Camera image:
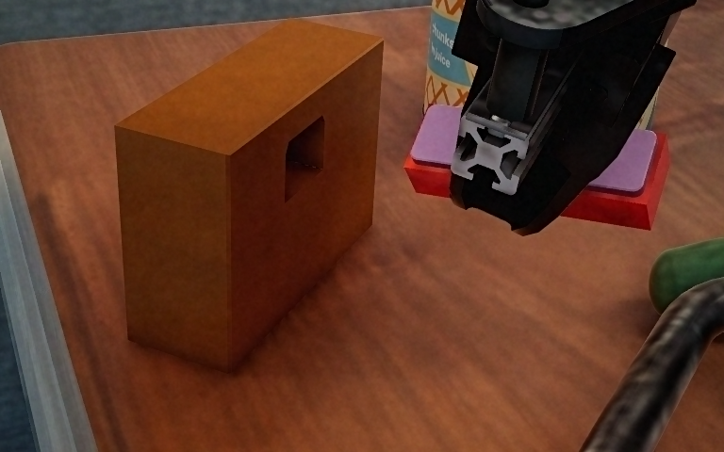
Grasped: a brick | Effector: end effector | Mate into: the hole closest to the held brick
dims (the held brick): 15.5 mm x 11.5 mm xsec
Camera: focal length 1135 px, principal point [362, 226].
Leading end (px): [421, 145]
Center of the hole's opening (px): [305, 157]
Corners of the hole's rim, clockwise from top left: [285, 144], [325, 112], [323, 169], [284, 203]
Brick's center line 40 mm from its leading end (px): [617, 173]
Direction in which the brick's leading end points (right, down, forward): [-0.89, -0.16, 0.42]
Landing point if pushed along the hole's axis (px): [333, 124]
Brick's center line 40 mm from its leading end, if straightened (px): [616, 193]

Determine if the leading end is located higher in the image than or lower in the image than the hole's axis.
Higher

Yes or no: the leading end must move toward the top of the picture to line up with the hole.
No

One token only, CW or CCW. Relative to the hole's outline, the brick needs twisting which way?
CW

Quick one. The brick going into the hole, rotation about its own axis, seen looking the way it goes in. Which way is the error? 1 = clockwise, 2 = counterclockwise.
2

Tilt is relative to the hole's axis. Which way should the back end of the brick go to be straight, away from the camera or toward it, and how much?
Away from the camera, 5 degrees.

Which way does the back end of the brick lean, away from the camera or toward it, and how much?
Toward the camera, 5 degrees.

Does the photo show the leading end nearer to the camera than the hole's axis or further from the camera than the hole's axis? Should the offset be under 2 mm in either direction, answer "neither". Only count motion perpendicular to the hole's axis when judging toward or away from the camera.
Further

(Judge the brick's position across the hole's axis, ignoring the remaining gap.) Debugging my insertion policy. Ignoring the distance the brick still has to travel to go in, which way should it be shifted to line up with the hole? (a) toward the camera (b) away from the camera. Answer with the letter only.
a

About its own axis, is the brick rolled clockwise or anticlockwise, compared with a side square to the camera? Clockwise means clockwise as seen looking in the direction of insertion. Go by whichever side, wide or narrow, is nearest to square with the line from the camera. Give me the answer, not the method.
Clockwise

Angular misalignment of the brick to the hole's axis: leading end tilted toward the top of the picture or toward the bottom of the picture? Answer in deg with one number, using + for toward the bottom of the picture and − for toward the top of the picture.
5

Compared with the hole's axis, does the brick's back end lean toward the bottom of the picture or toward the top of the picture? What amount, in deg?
Up, 5°
